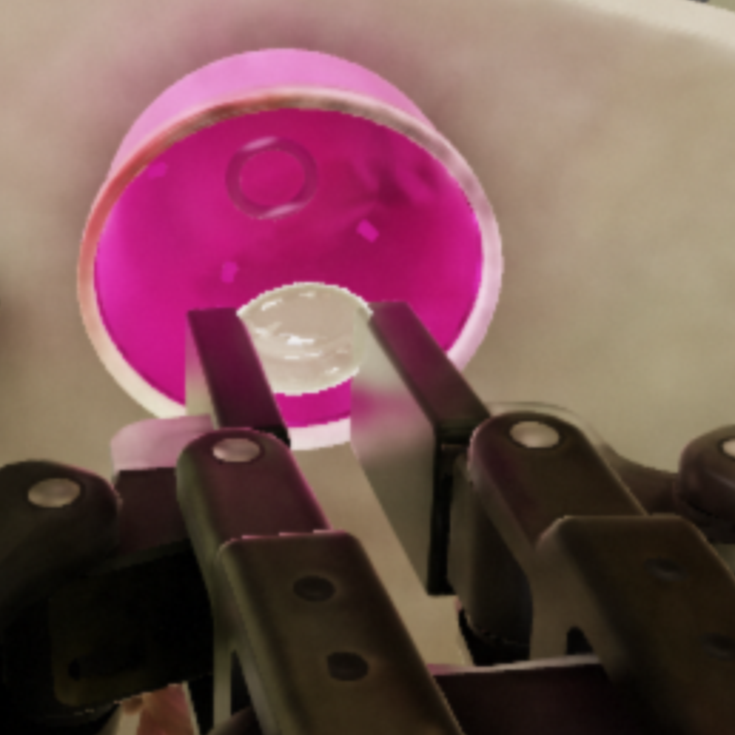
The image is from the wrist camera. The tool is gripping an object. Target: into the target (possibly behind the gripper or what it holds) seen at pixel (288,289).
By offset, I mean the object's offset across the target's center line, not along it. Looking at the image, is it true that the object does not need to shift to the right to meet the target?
Yes
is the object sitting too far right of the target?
yes
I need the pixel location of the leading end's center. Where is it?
[297, 320]
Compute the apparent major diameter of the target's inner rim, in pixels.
397
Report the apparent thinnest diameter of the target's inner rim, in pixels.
330
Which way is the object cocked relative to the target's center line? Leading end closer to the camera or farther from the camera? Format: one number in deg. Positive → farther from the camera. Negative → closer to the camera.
-18
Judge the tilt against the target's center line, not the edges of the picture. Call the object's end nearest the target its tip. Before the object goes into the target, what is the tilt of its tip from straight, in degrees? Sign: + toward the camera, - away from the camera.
+18°
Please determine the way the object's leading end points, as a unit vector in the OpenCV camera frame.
[-0.06, -0.74, 0.67]
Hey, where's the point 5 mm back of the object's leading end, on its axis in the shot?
[303, 351]
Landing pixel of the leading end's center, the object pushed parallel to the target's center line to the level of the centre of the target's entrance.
[292, 287]
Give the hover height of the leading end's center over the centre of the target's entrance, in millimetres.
8.1
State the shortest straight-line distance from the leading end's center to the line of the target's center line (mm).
0.6
